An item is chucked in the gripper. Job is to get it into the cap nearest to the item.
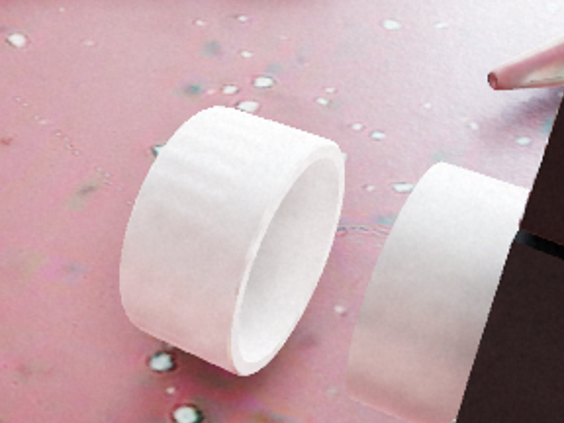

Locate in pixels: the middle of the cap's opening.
(290, 261)
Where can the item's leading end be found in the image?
(399, 282)
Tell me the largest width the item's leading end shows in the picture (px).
253 px
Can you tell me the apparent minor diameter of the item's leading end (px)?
52 px
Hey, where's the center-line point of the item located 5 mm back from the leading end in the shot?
(444, 299)
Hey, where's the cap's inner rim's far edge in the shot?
(318, 271)
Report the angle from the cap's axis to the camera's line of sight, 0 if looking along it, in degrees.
73 degrees
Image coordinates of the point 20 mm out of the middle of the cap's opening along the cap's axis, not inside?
(445, 322)
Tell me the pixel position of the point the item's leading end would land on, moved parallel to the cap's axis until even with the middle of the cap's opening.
(259, 228)
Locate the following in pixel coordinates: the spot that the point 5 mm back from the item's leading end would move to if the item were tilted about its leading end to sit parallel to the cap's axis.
(444, 300)
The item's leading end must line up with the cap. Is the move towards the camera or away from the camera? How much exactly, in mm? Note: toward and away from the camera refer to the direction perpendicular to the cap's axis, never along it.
Away, 15 mm
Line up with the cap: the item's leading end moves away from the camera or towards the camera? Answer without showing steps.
Away
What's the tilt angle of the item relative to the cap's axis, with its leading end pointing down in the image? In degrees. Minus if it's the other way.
1
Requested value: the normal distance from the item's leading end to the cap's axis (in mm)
15 mm
